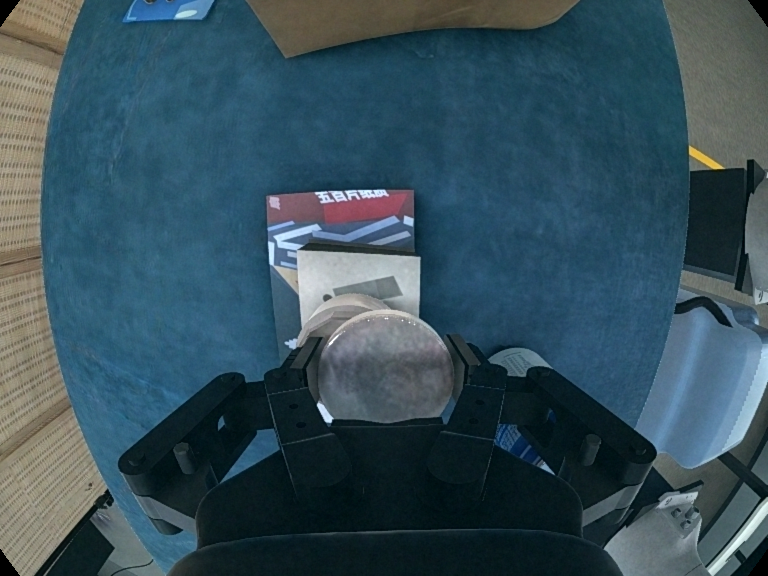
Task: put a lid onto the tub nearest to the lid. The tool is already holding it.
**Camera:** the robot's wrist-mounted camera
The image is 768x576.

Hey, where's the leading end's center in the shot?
[385, 372]

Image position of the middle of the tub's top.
[347, 368]

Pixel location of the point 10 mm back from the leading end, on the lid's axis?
[385, 380]

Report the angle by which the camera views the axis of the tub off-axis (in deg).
27

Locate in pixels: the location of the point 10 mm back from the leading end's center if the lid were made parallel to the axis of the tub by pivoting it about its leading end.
[385, 382]

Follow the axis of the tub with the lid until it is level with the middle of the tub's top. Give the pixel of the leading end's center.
[385, 367]

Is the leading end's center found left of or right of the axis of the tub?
right

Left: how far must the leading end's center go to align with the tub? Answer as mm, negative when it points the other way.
17.2

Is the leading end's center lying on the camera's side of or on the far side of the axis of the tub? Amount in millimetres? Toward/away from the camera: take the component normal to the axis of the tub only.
3.0 mm to the camera's side

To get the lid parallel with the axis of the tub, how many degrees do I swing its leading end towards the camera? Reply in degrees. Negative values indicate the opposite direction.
5

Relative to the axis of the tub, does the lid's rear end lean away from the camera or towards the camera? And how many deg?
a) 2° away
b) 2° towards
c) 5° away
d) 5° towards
d
